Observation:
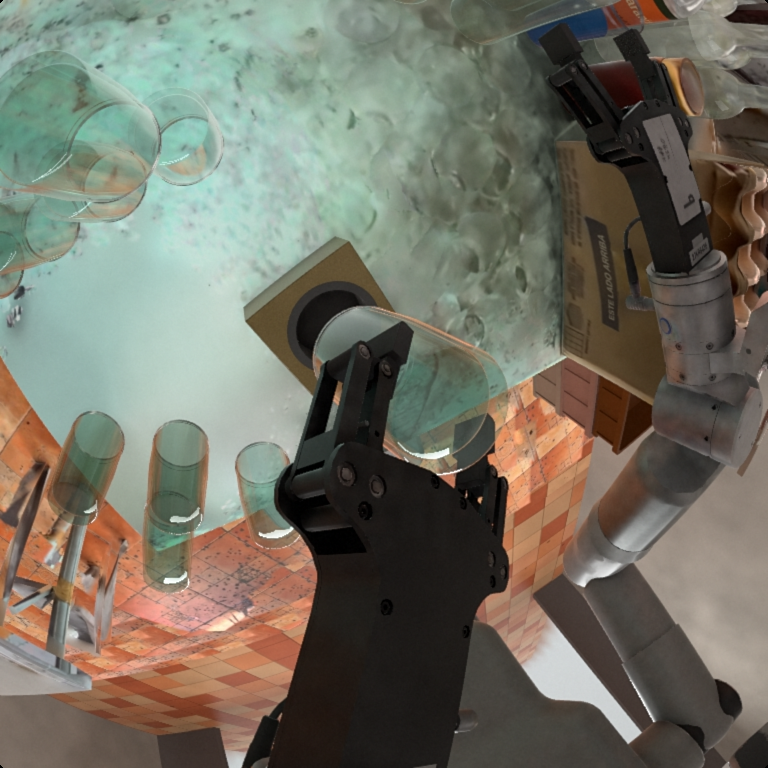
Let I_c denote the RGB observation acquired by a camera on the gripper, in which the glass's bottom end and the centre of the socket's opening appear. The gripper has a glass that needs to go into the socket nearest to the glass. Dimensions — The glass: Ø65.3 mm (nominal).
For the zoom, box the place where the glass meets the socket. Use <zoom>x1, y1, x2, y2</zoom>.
<zoom>190, 120, 580, 510</zoom>
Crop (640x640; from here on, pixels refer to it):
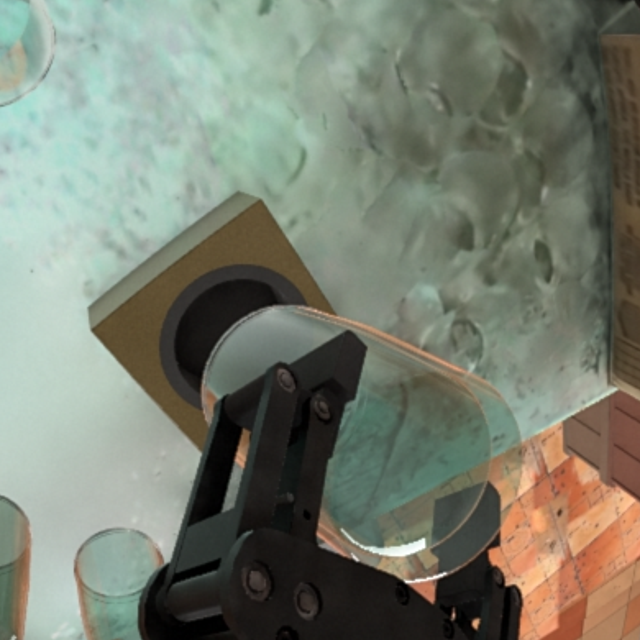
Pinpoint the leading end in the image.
(283, 388)
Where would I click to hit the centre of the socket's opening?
(238, 342)
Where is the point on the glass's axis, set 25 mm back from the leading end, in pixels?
(306, 402)
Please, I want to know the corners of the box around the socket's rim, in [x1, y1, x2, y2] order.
[174, 278, 299, 402]
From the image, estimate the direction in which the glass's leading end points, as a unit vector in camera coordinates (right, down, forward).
[-0.37, -0.26, 0.89]
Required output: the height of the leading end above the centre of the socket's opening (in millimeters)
100.4 mm
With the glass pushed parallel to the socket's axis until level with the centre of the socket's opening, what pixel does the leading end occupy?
(221, 317)
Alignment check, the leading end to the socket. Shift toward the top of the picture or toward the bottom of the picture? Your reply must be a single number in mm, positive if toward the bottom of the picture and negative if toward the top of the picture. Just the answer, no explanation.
15.8
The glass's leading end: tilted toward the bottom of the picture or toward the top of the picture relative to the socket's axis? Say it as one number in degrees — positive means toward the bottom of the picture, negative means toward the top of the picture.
11
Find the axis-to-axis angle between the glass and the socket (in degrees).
11°
